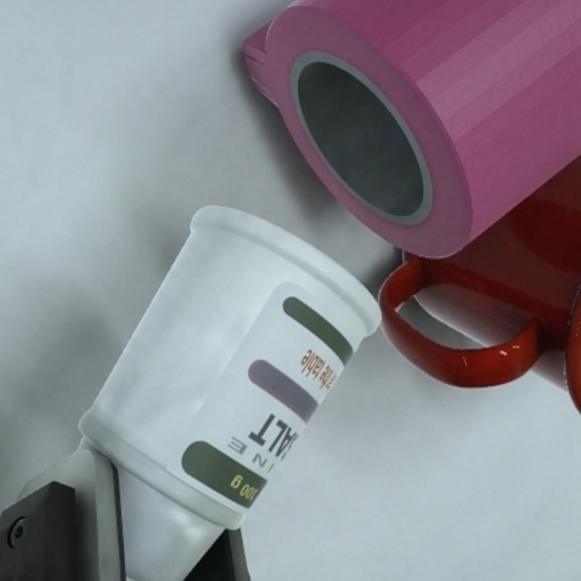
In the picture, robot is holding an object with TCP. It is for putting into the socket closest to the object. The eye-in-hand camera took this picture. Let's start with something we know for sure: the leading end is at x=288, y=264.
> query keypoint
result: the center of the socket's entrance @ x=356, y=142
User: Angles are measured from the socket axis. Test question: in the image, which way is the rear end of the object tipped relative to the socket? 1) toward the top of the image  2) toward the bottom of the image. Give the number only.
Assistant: 2
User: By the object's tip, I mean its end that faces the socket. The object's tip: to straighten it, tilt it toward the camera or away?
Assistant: Toward, by 3°.
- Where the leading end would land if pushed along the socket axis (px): x=425, y=159
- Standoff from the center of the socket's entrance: 38.6 mm
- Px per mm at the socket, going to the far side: 1.7
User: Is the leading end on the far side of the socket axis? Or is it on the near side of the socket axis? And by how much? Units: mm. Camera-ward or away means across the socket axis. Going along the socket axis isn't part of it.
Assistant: 22.0 mm to the near side
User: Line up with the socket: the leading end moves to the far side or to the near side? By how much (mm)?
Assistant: 22.0 mm to the far side
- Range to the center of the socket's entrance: 18.3 cm
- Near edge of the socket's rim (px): x=390, y=111
